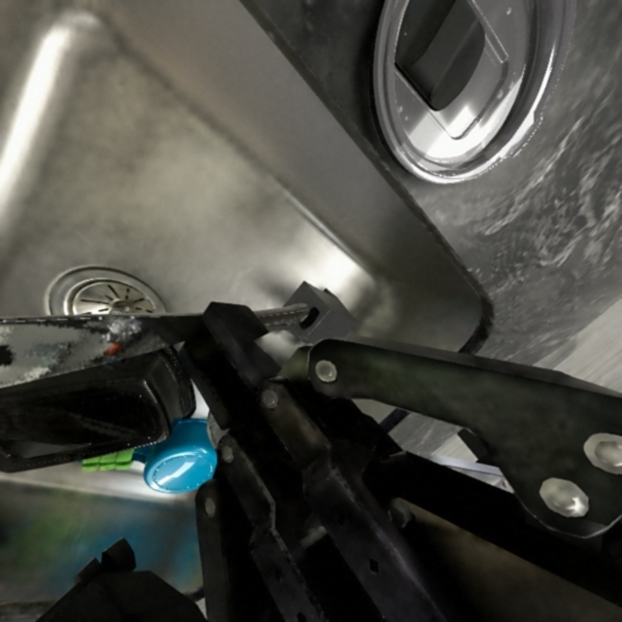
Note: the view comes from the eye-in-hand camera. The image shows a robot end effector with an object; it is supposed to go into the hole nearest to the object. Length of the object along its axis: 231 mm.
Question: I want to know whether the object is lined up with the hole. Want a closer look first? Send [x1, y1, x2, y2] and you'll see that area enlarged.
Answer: [230, 240, 350, 360]
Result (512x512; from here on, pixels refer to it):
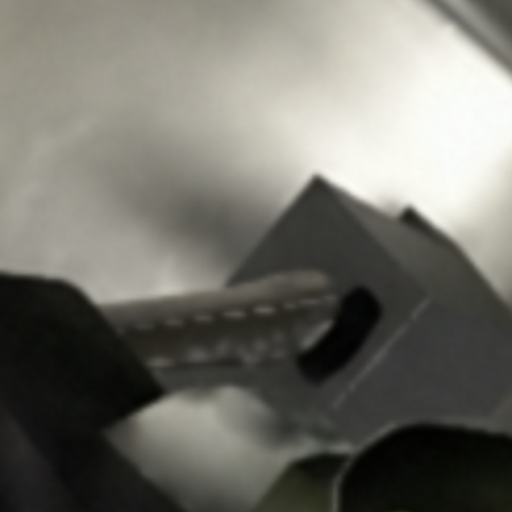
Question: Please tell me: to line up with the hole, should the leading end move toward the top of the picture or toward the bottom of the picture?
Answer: down
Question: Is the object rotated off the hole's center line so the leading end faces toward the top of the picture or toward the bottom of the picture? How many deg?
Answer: 9 degrees up
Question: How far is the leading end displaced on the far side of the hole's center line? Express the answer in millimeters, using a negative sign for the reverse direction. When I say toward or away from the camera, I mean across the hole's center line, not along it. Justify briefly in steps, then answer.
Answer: Leading end at [314, 315], hole at [338, 336]
Gap along the axis ≈ 12.2 mm
Pushed straight in, it lands at [348, 328]
Its miss has a component of 6.7 px nearer to the camera
Scale that way ≈ 3.7 px/mm
Offset = 6.7 / 3.7 = 1.8 mm
=> -1.8
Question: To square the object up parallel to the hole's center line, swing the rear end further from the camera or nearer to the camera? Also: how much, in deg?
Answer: 21 degrees further
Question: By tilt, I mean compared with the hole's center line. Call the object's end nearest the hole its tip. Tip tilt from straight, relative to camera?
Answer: 21° away from the camera.
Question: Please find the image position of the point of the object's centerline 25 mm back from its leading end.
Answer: [268, 321]
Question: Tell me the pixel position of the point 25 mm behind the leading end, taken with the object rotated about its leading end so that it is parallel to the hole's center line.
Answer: [235, 285]
